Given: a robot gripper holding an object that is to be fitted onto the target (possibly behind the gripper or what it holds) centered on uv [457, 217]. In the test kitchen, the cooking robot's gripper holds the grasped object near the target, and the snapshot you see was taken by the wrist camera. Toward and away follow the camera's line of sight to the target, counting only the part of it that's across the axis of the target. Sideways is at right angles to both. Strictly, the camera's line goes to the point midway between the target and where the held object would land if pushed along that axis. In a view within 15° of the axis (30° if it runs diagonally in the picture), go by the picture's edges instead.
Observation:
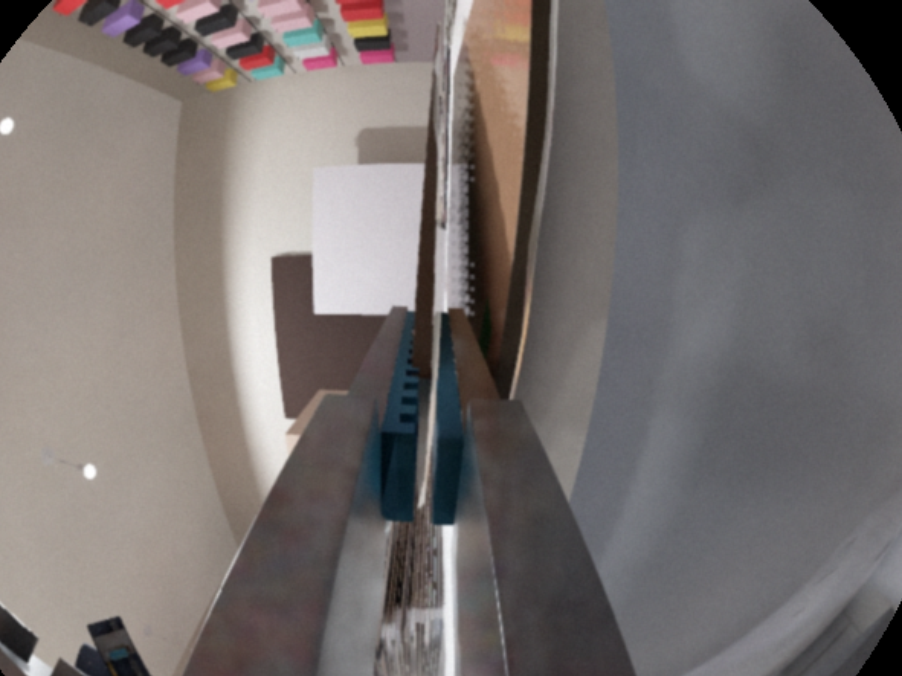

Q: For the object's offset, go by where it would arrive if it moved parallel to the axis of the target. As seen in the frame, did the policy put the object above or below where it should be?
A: Below
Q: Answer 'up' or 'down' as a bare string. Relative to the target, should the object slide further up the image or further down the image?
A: up
